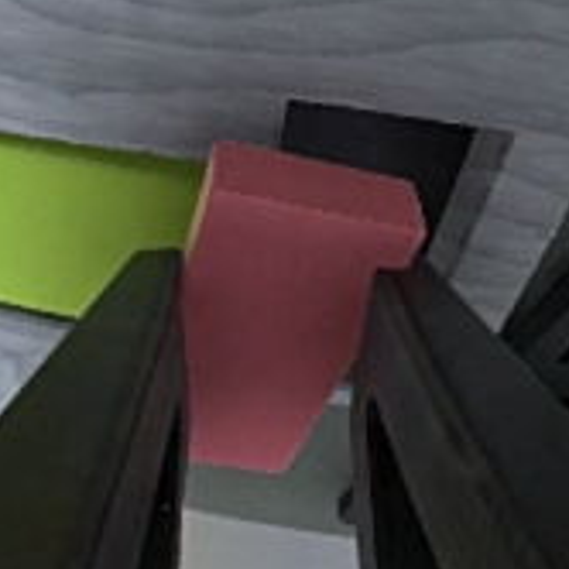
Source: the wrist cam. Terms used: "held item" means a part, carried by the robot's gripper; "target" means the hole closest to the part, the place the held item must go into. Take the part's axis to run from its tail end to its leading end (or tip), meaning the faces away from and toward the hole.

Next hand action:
Tilt the part's tail end 5 degrees to the left and 4 degrees away from the viewer, pivoting on its leading end. Roll it 8 degrees anticlockwise, as seen from its tail end. Shift the part 10.4 mm to the right. Then guide it straight in.
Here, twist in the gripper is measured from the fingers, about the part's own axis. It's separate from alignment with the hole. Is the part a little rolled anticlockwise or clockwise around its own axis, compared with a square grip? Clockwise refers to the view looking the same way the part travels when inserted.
clockwise
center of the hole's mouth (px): (350, 279)
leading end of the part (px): (256, 313)
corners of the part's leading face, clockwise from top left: (216, 134), (415, 178), (282, 427), (140, 405)
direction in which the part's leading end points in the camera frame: [-0.02, -0.56, 0.83]
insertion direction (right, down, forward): [0.06, -0.61, 0.79]
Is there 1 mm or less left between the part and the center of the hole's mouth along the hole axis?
no
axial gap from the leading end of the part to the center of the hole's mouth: 5.3 mm
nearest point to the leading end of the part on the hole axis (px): (351, 315)
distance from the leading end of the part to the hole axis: 10.4 mm
